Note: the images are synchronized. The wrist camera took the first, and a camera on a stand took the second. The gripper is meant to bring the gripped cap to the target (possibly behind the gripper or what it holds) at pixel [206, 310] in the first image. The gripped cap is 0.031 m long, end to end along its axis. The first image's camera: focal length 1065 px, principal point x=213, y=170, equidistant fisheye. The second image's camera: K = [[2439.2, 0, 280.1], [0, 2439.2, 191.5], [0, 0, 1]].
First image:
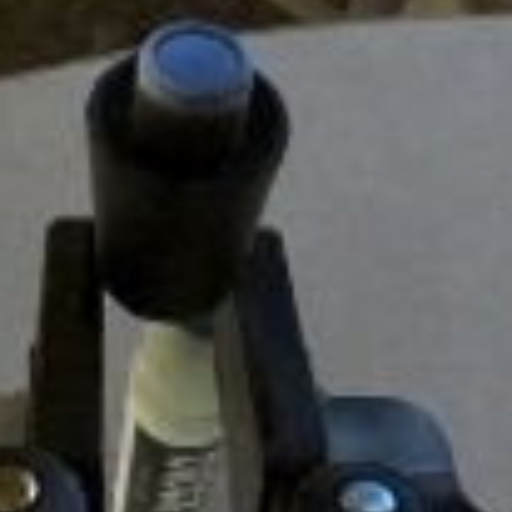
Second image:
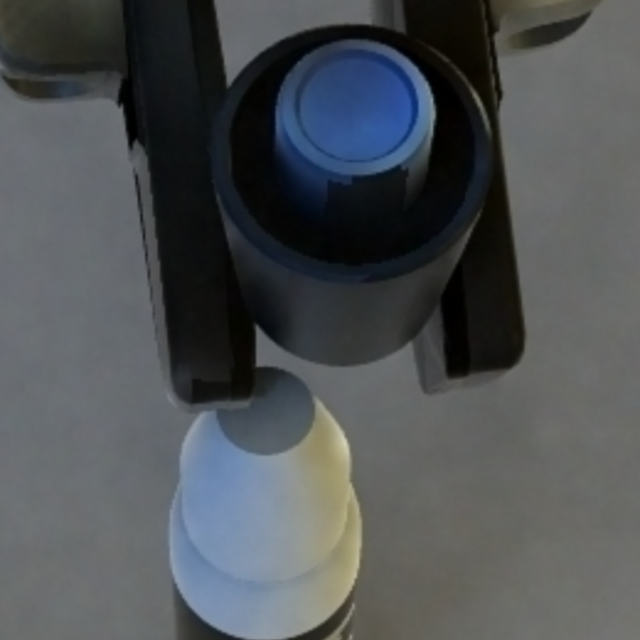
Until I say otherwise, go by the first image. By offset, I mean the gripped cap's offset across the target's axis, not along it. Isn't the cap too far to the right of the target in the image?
No
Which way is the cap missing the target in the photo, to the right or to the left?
It's missing it to the left.
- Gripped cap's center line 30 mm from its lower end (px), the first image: x=197, y=61
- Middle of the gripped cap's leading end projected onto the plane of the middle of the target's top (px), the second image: x=334, y=373
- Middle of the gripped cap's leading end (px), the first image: x=167, y=266
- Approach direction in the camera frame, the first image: [-0.11, 0.54, 0.84]
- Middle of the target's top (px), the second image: x=265, y=410
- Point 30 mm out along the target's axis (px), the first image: x=236, y=181
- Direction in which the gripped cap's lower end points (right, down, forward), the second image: [-0.01, 0.38, 0.92]
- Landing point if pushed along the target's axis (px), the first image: x=157, y=329
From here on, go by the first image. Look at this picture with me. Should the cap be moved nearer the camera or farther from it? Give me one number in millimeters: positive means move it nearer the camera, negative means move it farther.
-4 mm
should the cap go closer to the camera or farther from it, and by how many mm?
farther from the camera, 4 mm
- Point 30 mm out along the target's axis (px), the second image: x=266, y=219
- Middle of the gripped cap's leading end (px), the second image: x=340, y=273
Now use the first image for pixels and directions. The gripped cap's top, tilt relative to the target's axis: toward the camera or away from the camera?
Away
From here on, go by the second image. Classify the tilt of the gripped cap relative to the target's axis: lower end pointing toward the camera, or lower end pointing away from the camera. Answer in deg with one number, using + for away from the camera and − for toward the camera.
9
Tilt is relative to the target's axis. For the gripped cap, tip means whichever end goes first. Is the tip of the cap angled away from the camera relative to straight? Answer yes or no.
yes
